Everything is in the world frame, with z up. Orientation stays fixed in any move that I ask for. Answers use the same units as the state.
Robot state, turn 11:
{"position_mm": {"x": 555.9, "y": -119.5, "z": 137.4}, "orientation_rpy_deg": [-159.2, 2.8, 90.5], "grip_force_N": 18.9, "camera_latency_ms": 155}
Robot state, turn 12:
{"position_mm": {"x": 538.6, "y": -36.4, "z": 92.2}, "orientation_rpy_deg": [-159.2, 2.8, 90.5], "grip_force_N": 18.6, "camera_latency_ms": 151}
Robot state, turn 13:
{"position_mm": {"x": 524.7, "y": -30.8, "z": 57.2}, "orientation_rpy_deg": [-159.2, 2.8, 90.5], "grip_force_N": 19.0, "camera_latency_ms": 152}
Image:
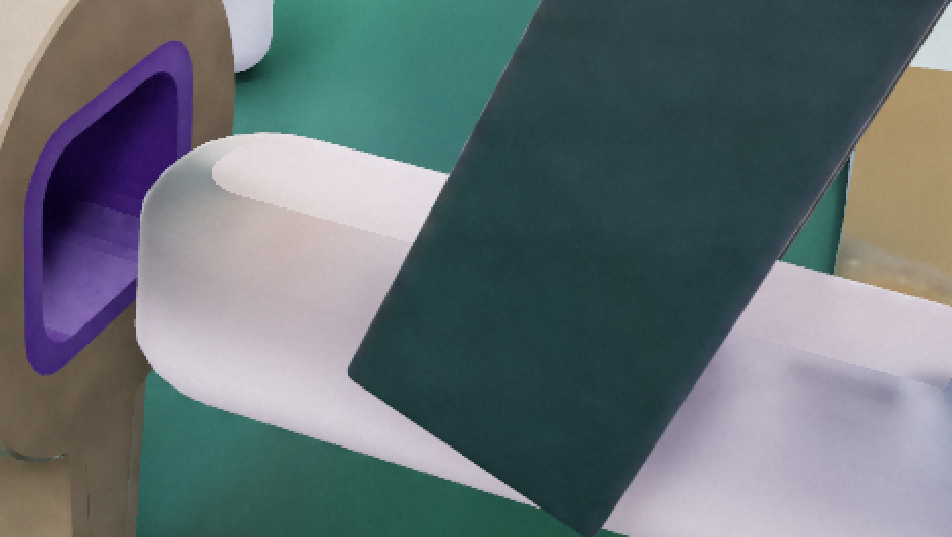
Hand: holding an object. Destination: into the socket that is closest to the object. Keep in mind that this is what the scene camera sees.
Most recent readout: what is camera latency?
152 ms
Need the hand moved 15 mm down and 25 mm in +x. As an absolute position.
{"x": 549.7, "y": -30.8, "z": 42.2}
